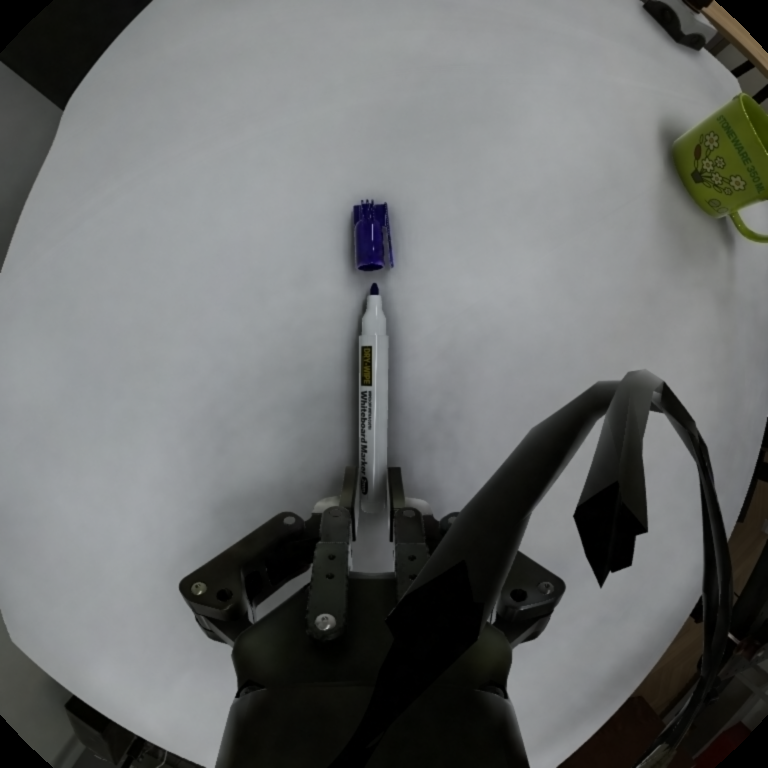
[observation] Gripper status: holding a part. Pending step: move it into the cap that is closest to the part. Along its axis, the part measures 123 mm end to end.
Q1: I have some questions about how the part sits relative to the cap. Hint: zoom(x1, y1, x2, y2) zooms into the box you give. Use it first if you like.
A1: zoom(330, 260, 430, 360)
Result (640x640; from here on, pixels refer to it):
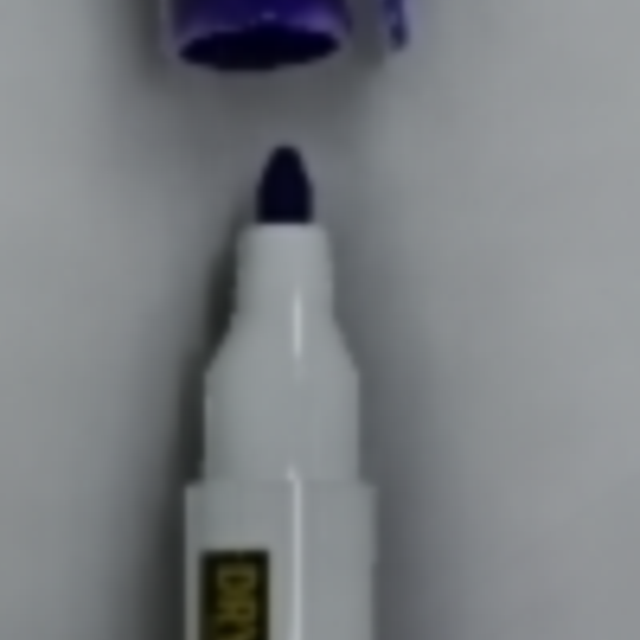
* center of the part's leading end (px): (285, 144)
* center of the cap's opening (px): (259, 47)
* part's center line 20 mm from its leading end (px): (282, 382)
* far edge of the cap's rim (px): (260, 69)
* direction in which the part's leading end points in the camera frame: [0.01, -1.00, -0.04]
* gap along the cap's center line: 8.5 mm
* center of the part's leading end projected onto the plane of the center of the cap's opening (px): (280, 46)

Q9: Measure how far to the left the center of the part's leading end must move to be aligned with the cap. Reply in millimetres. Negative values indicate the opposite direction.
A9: 1.7

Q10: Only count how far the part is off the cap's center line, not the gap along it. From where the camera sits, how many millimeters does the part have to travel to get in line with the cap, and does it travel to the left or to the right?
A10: 1.7 mm, to the left

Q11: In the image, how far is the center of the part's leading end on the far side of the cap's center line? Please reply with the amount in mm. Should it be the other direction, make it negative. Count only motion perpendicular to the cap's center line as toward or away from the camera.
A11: 0.0

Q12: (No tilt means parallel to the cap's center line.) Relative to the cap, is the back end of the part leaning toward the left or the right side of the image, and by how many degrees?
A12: Toward the left side, 4 degrees
